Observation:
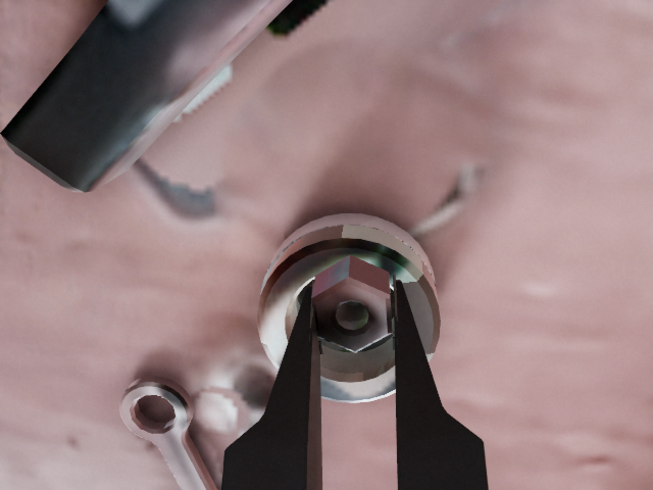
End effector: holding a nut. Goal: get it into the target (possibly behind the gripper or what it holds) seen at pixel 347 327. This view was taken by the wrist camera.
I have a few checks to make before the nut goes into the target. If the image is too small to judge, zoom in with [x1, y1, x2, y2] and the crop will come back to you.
[130, 120, 490, 480]
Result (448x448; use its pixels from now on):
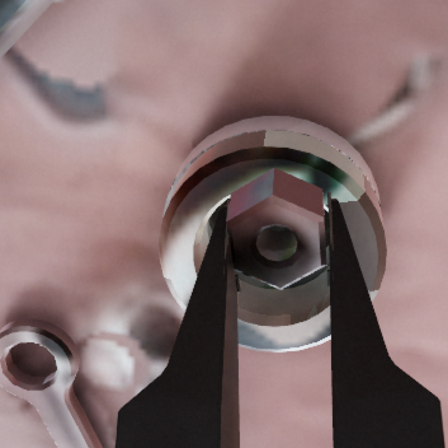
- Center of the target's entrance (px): (271, 257)
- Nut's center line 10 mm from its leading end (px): (276, 246)
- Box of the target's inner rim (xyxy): [195, 186, 348, 324]
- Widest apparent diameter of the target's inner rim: 154 px
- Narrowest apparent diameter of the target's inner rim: 136 px
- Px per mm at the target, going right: 6.1
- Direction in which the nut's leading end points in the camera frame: [0.06, -0.44, 0.90]
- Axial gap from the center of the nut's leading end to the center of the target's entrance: 6.4 mm
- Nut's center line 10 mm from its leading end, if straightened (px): (274, 240)
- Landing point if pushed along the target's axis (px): (280, 195)
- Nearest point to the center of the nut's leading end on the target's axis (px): (268, 276)
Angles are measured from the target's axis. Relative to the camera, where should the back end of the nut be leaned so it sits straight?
Toward the camera
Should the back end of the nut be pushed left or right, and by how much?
Left, 2.3°
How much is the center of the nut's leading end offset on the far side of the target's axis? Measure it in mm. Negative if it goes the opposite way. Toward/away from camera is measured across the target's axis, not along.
-11.4
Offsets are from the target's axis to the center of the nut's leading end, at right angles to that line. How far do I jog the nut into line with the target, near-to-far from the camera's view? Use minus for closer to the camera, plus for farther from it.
+11.4 mm
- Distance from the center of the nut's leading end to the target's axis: 11.4 mm
